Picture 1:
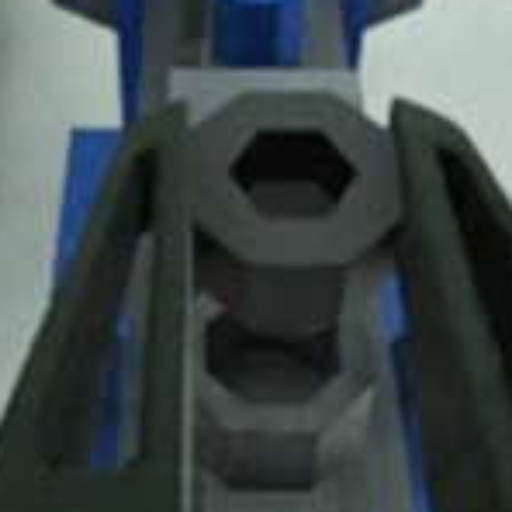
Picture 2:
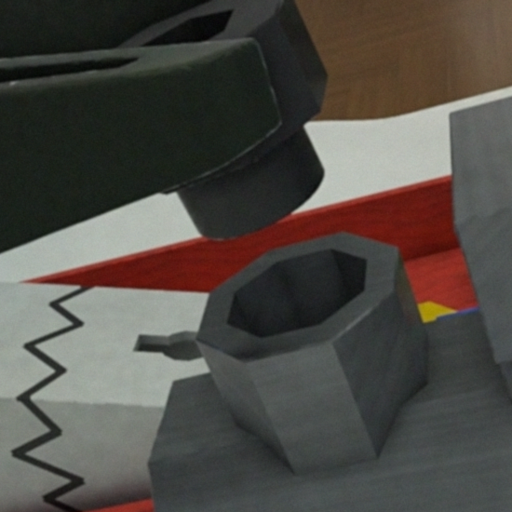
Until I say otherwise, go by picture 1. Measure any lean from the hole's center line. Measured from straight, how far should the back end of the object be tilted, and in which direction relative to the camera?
5°, away from the camera
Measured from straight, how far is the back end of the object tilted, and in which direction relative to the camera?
5°, toward the camera
